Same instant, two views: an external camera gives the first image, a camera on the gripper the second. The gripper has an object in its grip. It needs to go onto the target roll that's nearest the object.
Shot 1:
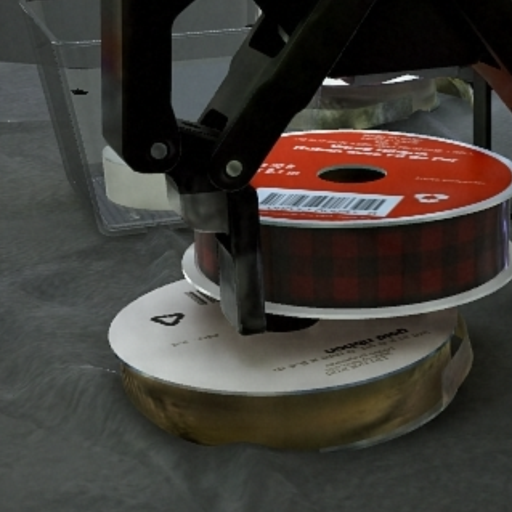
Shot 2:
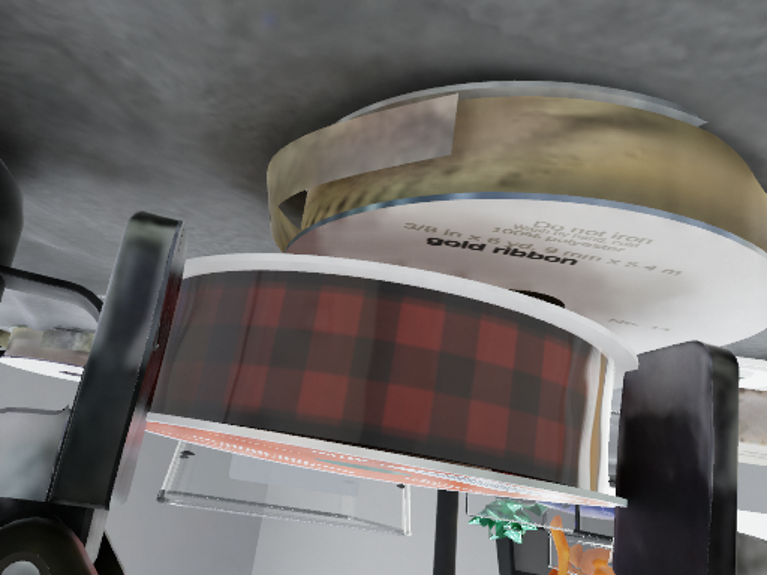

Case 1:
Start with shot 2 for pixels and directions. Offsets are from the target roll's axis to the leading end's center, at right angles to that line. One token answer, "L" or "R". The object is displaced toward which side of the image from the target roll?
L

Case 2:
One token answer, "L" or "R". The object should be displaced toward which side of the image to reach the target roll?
R

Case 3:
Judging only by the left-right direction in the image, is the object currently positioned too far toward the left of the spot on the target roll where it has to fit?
Yes

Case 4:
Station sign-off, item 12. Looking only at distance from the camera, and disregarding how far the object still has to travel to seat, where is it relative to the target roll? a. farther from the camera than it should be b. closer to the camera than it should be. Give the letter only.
a
